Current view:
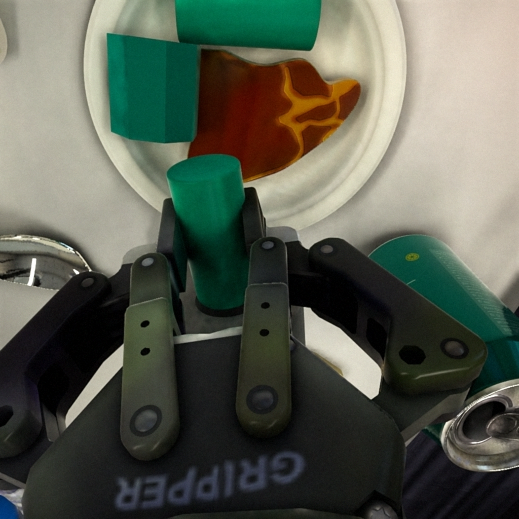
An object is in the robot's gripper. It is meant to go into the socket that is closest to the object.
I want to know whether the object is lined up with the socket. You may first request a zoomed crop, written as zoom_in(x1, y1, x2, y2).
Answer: zoom_in(150, 120, 370, 340)
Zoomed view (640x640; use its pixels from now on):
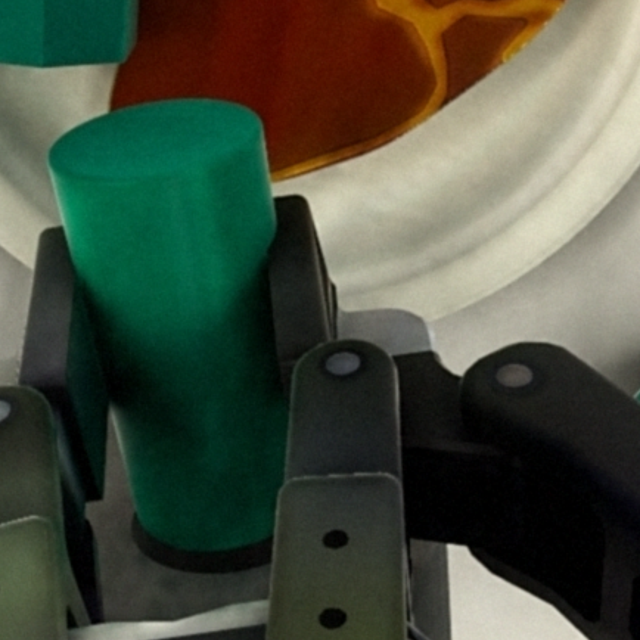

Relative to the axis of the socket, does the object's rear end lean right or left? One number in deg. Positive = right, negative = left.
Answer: -2

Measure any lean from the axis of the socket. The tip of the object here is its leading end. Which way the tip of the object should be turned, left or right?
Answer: It should be turned to the left.

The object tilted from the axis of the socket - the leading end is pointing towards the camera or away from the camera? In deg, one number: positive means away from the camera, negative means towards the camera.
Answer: 4

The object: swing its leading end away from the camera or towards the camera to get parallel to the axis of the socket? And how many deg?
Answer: 4° towards
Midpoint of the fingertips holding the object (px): [187, 268]
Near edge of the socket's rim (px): [239, 571]
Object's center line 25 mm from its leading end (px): [198, 360]

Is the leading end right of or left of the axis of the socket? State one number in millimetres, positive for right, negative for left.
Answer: -0.3

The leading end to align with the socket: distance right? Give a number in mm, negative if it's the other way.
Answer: 0.3
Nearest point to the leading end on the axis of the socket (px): [227, 494]
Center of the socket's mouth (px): [230, 512]
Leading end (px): [225, 493]
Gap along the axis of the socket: 3.5 mm
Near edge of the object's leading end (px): [234, 550]
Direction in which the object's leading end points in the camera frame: [0.11, 0.82, 0.55]
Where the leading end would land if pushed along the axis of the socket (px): [228, 511]

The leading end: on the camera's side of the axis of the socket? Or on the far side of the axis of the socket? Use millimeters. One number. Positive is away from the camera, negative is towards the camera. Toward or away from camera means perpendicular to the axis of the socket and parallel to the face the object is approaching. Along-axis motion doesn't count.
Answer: 0.3
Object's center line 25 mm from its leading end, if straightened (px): [203, 353]
